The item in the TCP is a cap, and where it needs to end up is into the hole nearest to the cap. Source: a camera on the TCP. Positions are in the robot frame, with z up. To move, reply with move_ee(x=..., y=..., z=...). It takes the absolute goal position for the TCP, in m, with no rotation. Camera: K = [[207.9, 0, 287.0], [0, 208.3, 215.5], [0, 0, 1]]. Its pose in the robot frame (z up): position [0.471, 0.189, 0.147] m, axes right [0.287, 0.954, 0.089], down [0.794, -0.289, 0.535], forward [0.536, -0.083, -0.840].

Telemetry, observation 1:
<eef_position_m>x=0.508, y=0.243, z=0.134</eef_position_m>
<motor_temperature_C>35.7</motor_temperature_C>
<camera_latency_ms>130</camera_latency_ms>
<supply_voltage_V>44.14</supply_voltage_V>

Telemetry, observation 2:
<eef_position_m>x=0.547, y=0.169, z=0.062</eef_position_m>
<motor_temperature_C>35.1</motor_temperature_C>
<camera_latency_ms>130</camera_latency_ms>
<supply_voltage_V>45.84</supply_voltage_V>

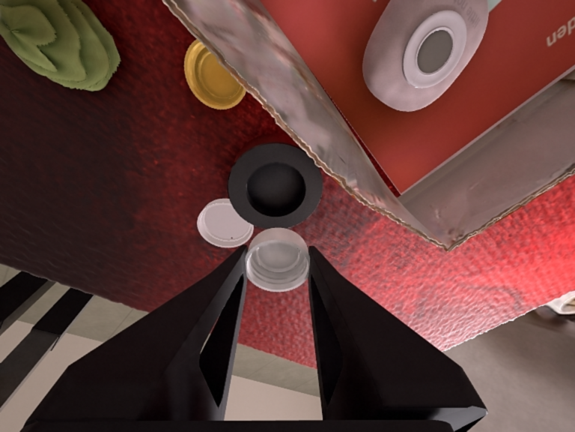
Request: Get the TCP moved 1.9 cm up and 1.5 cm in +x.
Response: move_ee(x=0.562, y=0.169, z=0.081)
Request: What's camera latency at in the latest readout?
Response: 130 ms
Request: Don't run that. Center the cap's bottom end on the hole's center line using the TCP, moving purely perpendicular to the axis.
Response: move_ee(x=0.526, y=0.176, z=0.062)
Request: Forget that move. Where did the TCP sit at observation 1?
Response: x=0.508, y=0.243, z=0.134
